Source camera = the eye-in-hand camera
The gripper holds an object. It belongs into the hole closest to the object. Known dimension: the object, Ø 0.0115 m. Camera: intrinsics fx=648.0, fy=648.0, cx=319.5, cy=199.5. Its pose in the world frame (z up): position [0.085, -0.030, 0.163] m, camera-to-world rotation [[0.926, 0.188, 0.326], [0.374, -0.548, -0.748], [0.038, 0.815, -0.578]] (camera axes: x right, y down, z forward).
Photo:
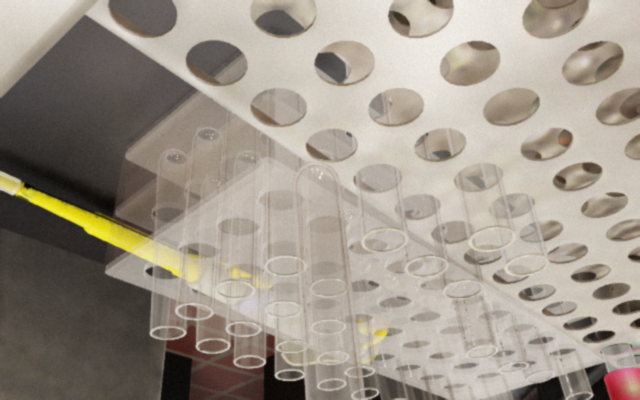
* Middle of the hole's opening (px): (331, 146)
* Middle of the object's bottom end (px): (314, 166)
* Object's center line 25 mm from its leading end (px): (322, 254)
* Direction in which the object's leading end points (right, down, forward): [-0.08, -0.81, 0.58]
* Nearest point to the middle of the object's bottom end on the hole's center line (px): (332, 157)
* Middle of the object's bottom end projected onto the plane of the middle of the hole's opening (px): (313, 155)

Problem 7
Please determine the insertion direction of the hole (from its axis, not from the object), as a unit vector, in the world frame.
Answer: [0.00, 0.00, -1.00]

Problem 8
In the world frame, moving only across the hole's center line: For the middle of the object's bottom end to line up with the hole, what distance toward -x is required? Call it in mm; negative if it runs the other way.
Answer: -3

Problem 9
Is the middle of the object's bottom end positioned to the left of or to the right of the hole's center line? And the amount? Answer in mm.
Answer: 5 mm left

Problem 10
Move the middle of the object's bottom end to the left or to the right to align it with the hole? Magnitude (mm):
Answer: 5 mm right

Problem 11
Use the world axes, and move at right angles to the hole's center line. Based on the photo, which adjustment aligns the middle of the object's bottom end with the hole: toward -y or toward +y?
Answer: +y

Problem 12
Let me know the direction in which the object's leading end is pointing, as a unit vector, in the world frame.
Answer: [-0.04, -0.01, -1.00]

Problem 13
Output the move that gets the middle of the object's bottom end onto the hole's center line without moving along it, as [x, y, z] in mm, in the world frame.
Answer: [2.8, 4.9, 0.0]

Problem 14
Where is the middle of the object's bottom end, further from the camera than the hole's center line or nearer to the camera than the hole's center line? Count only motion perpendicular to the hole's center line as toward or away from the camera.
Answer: Further

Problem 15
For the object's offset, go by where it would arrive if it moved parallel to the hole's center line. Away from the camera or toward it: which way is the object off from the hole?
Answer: away

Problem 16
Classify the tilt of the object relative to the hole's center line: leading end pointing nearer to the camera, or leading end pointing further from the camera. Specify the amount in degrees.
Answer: 0°
